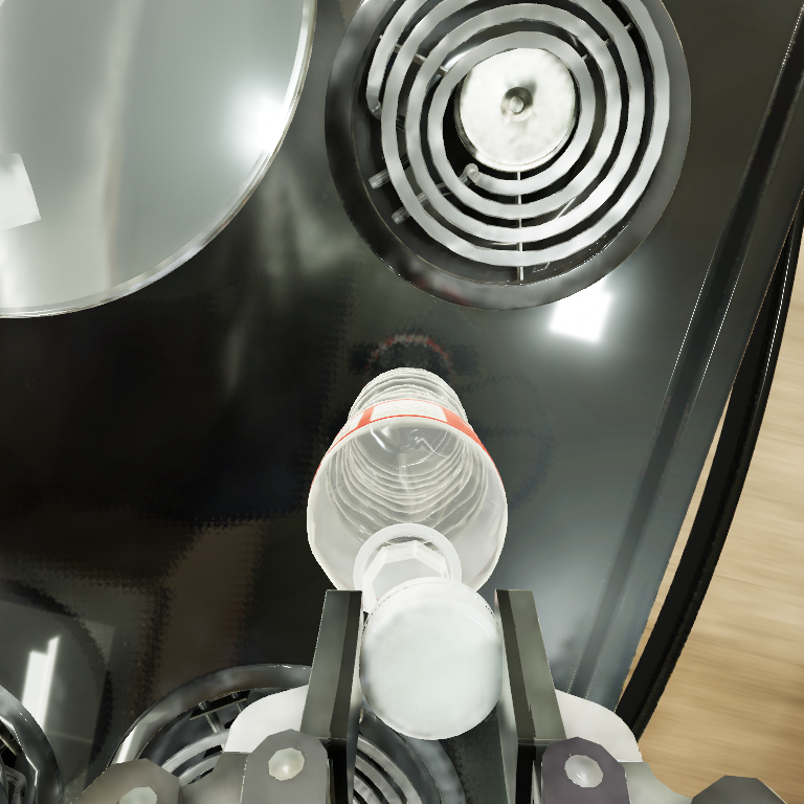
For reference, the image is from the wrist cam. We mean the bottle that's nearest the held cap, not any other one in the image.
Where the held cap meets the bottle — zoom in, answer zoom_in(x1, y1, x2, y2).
zoom_in(290, 450, 580, 740)
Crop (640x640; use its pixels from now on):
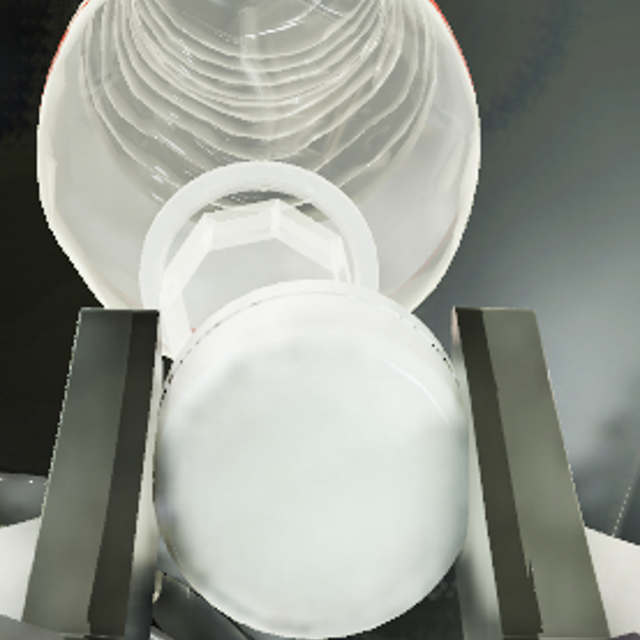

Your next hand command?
Swing the held cap's rear end 8.2° away from the camera, pivoting on its leading end. Shift the held cap 5 mm left and 6 mm away from the camera. Then slide it straight on.
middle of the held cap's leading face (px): [310, 427]
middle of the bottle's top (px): [260, 320]
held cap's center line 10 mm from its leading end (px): [311, 478]
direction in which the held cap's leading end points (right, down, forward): [0.04, -0.05, 1.00]
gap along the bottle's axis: 32 mm
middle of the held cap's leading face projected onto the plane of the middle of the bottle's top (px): [304, 271]
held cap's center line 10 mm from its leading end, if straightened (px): [313, 494]
